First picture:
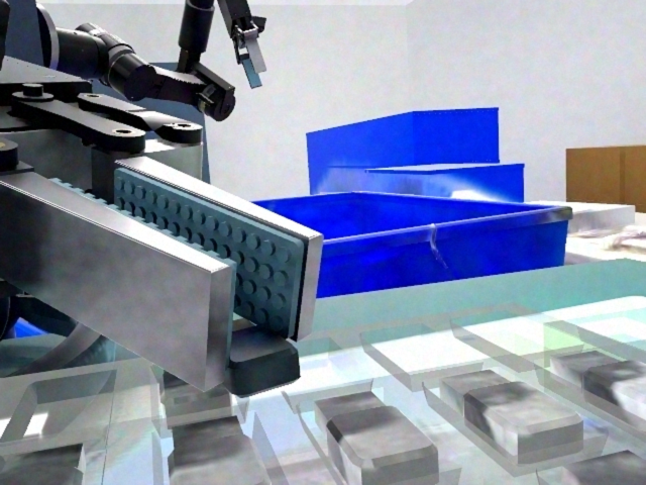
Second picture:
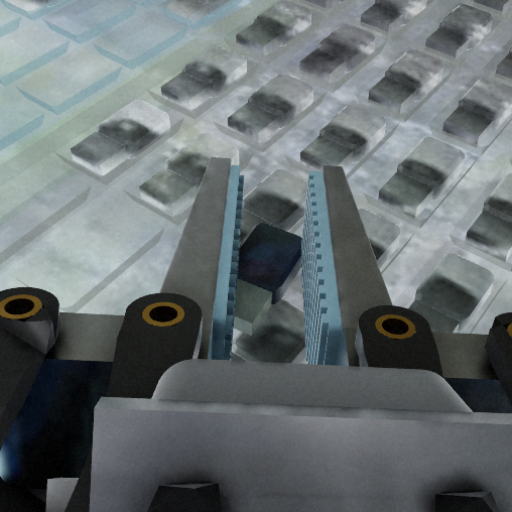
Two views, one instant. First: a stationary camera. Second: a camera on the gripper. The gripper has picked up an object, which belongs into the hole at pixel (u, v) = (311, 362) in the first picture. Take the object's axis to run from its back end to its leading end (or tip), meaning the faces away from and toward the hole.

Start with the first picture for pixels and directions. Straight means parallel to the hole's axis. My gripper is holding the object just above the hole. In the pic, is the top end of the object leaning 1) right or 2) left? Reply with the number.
2

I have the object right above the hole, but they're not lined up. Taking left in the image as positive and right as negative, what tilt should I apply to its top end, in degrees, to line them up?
-2°

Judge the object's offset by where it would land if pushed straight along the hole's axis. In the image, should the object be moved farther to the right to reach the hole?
Yes

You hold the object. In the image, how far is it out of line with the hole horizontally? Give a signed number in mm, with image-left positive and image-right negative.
+14.8 mm

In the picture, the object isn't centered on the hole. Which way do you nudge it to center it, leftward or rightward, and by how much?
Rightward, 14.8 mm

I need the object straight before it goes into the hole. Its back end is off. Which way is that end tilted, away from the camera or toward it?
Toward the camera.

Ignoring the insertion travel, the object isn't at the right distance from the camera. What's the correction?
Move it farther from the camera.

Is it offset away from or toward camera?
Toward

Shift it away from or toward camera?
Away

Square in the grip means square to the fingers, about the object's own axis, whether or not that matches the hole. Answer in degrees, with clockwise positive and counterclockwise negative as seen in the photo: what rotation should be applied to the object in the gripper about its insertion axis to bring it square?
-25°

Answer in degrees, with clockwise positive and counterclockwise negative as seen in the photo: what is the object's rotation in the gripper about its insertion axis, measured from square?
+25°

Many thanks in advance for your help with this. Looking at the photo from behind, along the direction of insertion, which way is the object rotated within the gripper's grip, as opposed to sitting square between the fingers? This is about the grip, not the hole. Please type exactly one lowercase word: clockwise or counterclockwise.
clockwise

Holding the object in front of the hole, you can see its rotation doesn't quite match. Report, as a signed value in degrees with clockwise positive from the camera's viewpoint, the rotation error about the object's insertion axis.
-11 degrees

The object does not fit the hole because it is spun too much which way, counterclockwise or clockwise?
counterclockwise
